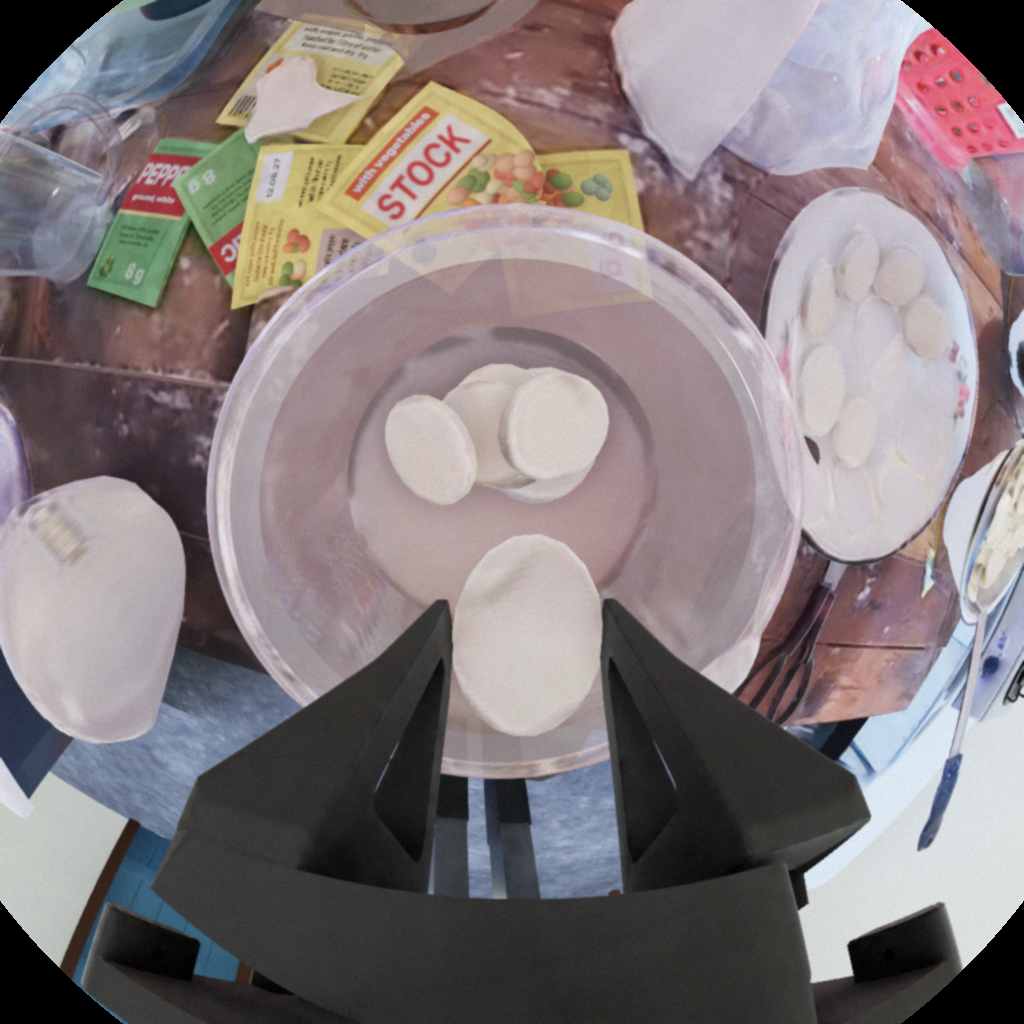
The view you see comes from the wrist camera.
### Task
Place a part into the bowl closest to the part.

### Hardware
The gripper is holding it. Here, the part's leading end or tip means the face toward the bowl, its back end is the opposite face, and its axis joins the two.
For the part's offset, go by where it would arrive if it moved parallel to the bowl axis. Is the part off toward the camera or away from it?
away

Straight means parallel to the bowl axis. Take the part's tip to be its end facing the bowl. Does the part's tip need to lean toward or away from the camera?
It needs to lean toward the camera.

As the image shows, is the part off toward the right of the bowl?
No

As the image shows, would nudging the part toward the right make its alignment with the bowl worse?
No

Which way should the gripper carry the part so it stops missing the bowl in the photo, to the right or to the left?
It should carry it to the right.

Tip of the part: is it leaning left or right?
Right.

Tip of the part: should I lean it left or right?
Left.
